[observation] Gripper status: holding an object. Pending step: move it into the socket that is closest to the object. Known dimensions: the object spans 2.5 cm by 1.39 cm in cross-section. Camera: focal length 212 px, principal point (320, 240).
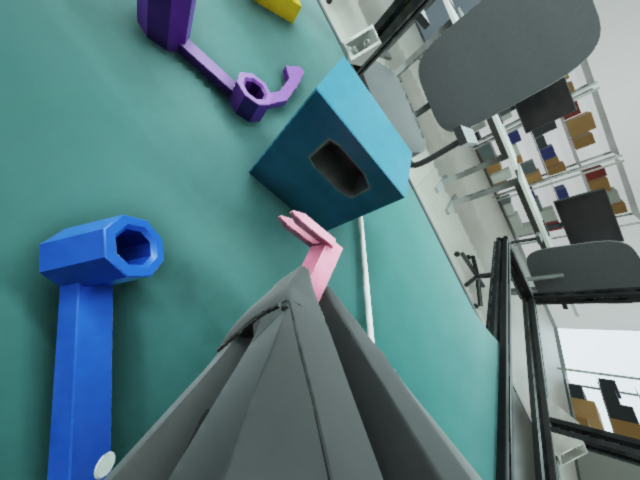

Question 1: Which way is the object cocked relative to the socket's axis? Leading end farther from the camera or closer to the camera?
Closer
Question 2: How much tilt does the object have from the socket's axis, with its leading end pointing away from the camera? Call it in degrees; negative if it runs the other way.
-11
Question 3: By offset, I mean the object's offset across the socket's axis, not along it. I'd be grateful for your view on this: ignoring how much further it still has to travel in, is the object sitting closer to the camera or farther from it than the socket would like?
farther
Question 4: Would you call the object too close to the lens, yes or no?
No
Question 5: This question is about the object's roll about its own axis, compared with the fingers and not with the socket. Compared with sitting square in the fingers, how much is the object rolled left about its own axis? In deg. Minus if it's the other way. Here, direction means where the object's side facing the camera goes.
-2
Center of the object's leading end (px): (312, 230)
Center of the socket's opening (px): (340, 172)
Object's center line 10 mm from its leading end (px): (300, 253)
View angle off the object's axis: 67°
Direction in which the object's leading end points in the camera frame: [0.42, -0.83, 0.38]
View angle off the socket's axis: 39°
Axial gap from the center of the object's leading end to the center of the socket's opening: 34.1 mm
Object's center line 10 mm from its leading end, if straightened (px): (303, 252)
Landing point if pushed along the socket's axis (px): (338, 175)
